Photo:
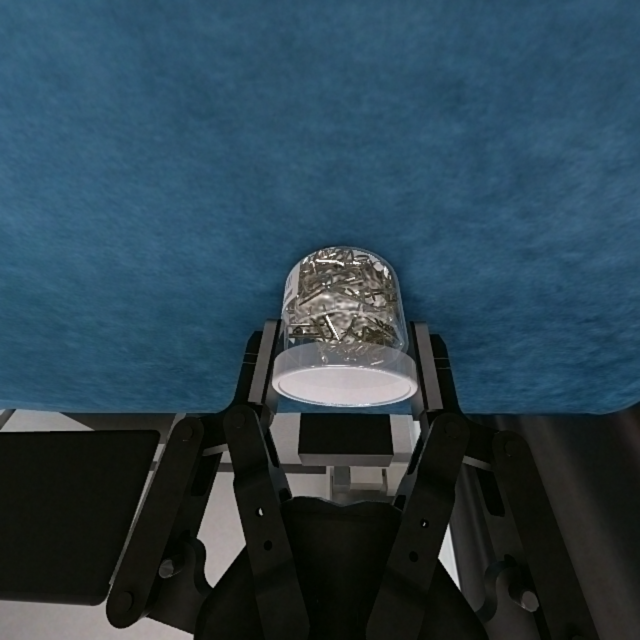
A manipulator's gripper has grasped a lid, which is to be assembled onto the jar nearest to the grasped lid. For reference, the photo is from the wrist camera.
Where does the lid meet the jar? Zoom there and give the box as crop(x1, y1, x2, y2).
crop(210, 300, 410, 500)
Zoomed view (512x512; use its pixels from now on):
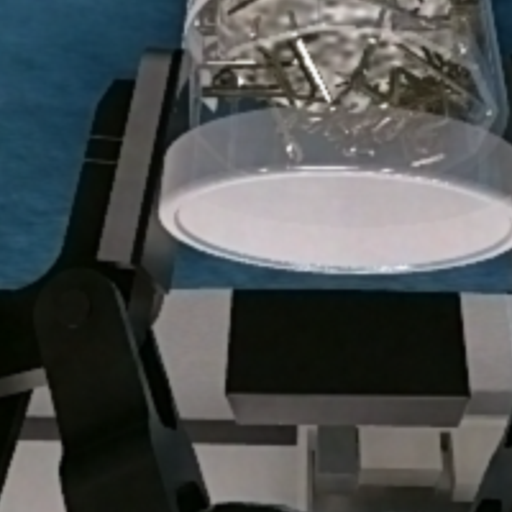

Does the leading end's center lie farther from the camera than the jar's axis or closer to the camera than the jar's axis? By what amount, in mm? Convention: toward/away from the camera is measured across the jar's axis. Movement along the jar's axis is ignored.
farther, 2.7 mm

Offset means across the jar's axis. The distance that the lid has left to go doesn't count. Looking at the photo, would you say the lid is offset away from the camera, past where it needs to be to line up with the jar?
Yes

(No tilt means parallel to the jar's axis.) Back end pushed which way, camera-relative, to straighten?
Toward the camera.

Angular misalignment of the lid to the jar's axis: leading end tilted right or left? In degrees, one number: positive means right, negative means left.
+2
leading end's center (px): (342, 177)
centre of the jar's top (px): (339, 122)
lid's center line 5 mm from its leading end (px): (341, 207)
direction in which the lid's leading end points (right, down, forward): [0.05, -0.88, 0.47]
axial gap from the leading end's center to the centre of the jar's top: 8.8 mm
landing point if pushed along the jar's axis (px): (341, 131)
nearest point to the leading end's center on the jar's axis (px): (340, 168)
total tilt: 10°
